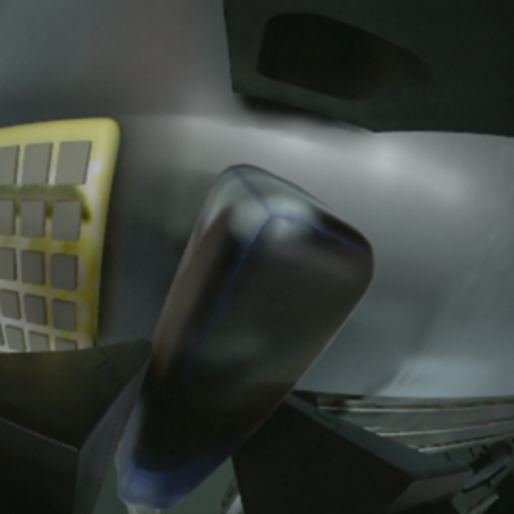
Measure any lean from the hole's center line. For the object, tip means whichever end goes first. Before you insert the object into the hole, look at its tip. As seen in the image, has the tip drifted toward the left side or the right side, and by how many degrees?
The right side, 12.5 degrees
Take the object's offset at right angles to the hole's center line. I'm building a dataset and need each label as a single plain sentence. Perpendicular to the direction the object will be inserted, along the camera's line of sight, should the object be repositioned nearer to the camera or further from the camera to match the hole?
It should be repositioned further from the camera.
